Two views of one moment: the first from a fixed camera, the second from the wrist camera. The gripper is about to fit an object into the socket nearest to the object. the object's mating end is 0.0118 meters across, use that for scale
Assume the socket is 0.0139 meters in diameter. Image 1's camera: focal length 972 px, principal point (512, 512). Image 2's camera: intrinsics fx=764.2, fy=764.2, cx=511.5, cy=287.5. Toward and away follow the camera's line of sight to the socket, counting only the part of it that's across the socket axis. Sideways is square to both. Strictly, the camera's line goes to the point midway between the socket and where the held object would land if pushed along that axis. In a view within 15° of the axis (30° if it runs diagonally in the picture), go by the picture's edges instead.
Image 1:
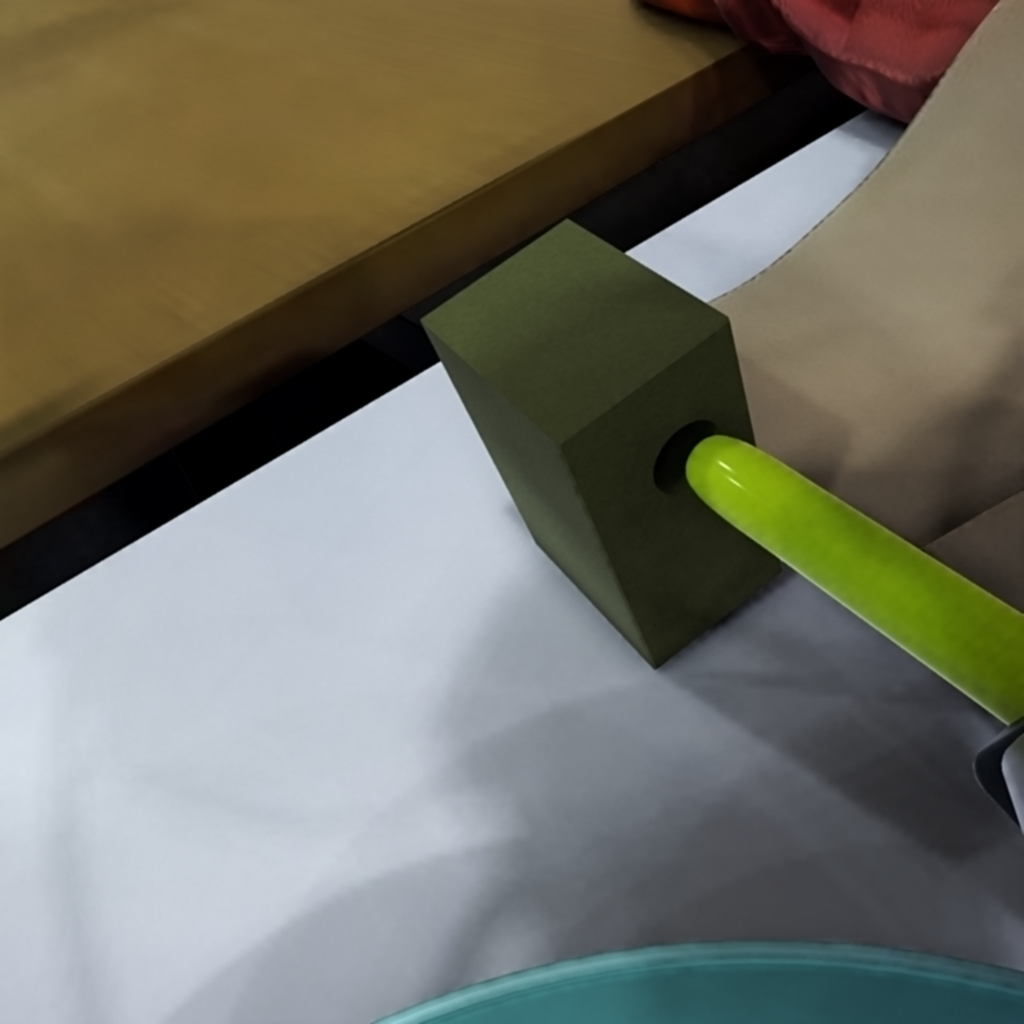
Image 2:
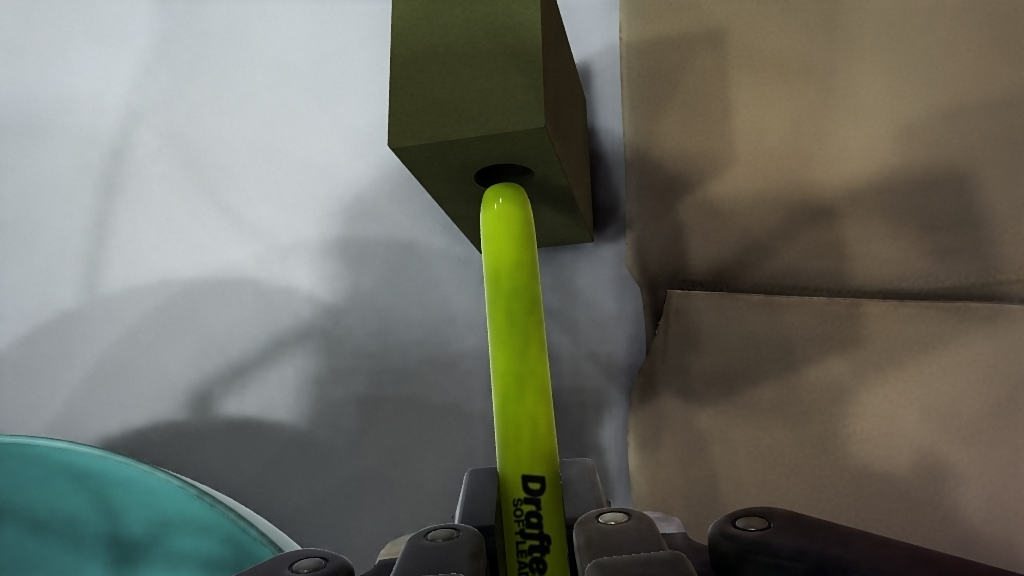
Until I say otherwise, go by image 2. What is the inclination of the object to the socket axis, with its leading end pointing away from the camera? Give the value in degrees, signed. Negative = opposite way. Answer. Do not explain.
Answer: 1
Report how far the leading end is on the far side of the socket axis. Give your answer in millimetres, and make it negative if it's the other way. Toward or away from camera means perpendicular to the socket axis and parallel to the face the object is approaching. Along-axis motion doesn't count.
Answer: -3
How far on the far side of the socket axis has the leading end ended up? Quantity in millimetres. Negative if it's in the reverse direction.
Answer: -3
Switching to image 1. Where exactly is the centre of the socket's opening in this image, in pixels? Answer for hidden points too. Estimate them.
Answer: (687, 457)
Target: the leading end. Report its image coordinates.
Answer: (702, 457)
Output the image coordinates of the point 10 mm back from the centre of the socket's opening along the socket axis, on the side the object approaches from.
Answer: (728, 489)
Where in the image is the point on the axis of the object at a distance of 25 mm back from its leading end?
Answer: (825, 539)
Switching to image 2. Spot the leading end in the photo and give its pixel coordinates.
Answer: (504, 189)
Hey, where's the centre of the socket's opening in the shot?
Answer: (505, 177)
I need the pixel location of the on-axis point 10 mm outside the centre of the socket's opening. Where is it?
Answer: (505, 219)
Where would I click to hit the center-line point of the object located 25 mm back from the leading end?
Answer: (514, 298)
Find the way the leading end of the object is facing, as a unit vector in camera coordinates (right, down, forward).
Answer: [-0.09, -0.95, 0.31]
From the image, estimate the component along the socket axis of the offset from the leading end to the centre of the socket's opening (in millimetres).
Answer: 4 mm
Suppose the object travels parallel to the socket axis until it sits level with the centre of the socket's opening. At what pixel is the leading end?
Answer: (503, 172)
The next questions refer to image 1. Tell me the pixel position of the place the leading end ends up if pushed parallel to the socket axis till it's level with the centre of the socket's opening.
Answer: (686, 444)
